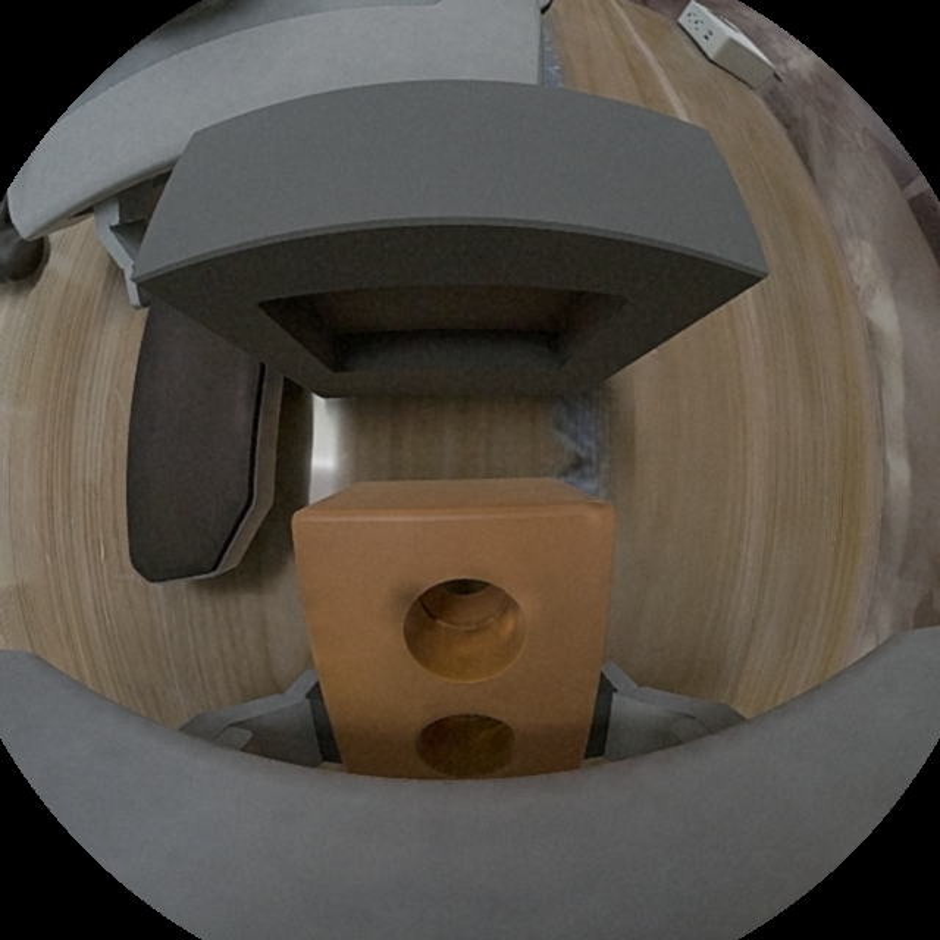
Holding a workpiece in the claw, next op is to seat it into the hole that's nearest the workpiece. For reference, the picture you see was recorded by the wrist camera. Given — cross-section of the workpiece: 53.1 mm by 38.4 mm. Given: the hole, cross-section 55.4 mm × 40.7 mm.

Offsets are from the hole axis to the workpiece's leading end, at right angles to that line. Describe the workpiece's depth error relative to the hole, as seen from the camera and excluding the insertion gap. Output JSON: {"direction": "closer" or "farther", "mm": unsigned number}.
{"direction": "farther", "mm": 8.6}
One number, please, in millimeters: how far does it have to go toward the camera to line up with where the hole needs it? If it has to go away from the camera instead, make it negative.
+8.6 mm
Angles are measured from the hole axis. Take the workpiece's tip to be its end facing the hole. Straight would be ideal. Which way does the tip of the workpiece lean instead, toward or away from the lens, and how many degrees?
Toward the lens, 6°
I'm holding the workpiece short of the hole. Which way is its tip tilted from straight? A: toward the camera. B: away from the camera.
A
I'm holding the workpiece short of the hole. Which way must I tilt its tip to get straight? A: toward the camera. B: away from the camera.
B
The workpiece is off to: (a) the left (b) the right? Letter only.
b
